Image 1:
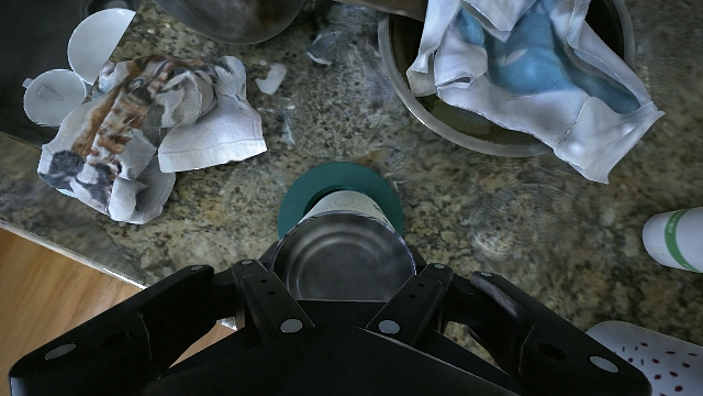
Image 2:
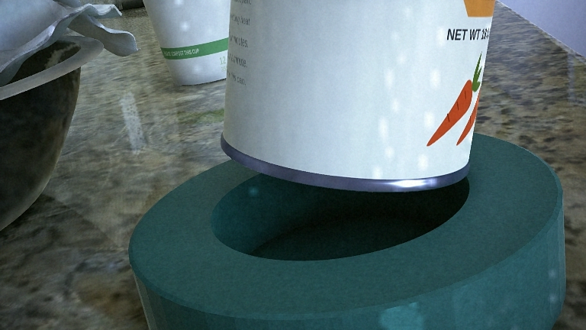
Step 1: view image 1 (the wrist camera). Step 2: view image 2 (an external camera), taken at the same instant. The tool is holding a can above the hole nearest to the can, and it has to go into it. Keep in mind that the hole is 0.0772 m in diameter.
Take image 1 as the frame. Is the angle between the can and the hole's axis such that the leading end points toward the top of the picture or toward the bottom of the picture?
Up
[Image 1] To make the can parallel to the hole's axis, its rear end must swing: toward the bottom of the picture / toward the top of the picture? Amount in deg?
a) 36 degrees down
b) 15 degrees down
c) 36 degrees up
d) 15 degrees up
d
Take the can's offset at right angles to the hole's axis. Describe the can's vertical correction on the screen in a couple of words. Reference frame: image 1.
Move it up
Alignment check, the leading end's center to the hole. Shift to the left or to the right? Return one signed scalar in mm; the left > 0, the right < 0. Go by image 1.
6
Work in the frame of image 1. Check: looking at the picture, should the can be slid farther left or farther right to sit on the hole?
Farther left
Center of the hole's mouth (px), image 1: (340, 222)
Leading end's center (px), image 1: (346, 229)
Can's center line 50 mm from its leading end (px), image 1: (345, 246)
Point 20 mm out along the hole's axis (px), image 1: (339, 222)
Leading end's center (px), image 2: (343, 151)
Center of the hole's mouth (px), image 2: (336, 195)
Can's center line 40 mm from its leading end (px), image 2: (358, 18)
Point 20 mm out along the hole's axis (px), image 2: (326, 132)
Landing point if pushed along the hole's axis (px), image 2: (348, 183)
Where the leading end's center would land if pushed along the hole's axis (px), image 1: (347, 229)
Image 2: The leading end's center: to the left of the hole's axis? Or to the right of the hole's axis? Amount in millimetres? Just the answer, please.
Right, 4 mm
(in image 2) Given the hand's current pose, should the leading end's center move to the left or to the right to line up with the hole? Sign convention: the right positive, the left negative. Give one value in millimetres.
-4
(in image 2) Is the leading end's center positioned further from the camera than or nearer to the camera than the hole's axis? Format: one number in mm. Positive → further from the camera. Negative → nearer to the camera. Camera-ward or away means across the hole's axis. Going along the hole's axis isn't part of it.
8
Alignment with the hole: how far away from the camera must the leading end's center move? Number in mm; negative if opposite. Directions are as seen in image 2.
-8
